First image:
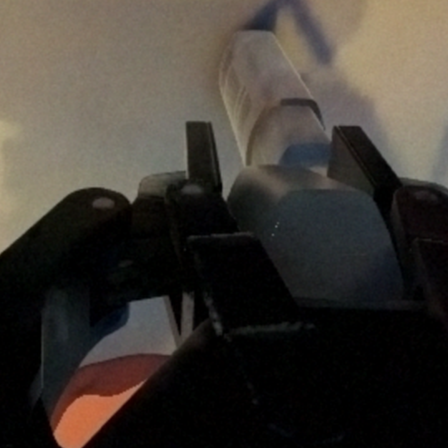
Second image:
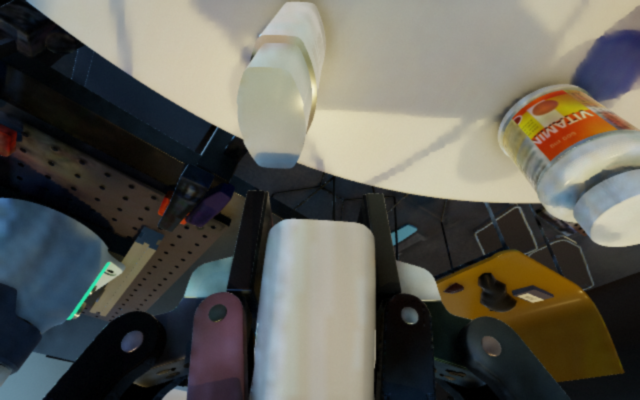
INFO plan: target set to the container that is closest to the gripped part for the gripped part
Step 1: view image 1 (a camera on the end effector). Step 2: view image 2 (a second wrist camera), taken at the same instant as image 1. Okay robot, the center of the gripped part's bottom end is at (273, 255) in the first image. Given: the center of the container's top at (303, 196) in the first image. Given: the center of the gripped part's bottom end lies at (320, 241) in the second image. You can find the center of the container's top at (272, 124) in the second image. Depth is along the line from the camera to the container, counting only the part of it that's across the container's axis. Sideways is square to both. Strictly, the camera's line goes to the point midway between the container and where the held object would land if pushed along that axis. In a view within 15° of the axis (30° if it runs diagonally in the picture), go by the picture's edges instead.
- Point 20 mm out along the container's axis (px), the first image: (320, 237)
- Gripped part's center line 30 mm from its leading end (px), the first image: (306, 292)
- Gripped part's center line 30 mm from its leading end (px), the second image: (313, 360)
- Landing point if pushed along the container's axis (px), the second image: (326, 156)
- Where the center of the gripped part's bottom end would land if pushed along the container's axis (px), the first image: (245, 163)
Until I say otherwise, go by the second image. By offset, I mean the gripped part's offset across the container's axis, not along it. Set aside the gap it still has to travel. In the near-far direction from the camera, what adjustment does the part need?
Move it nearer the camera.
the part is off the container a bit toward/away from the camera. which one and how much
away, 9 mm
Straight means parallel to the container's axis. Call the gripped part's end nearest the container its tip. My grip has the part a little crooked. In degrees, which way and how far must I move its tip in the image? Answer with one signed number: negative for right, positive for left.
-5°
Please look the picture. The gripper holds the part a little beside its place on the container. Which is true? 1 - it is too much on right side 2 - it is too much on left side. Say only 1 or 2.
1
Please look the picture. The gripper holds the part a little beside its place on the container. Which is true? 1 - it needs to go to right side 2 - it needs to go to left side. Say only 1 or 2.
2
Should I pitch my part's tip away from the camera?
Yes.
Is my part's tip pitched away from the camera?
No.
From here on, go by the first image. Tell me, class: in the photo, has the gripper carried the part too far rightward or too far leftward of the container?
It has carried it too far leftward.
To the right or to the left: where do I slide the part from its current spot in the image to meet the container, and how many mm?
To the right, 14 mm
